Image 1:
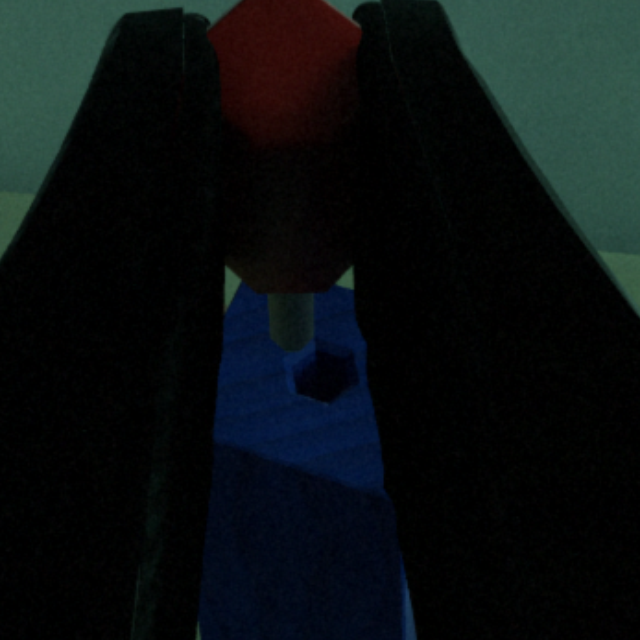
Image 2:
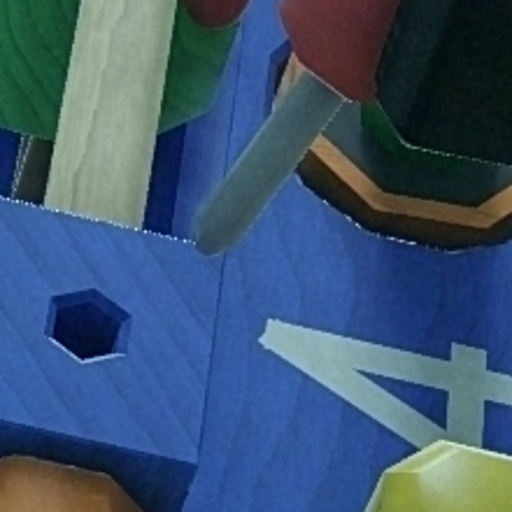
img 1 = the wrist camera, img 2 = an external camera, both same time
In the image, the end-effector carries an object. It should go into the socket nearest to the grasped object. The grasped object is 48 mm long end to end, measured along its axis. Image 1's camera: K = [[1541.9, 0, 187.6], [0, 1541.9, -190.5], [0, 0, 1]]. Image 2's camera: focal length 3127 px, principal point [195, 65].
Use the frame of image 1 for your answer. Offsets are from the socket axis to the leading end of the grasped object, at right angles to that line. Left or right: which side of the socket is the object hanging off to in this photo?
left

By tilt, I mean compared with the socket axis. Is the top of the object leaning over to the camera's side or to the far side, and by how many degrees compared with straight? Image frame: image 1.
To the camera's side, 15.7 degrees.

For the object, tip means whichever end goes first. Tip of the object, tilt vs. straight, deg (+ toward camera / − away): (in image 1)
-15.7°

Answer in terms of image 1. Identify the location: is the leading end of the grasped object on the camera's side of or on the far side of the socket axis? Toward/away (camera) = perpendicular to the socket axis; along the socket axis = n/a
Camera's side

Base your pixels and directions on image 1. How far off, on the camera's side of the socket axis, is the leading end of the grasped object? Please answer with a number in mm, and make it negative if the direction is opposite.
6.5

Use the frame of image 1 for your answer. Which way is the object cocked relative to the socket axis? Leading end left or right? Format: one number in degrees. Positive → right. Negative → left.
-1.1
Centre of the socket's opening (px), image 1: [321, 370]
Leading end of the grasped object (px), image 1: [292, 341]
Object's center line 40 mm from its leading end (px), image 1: [285, 121]
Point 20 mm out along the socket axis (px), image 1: [314, 234]
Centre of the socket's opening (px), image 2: [88, 324]
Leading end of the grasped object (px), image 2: [203, 248]
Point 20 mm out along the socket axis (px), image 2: [139, 174]
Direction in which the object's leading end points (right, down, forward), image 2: [-0.47, 0.67, 0.58]
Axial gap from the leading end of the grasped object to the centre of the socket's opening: 13.0 mm
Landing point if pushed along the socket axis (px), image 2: [168, 342]
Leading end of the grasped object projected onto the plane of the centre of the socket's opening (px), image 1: [298, 428]

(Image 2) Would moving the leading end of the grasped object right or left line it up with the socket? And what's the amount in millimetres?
Left, 6.9 mm
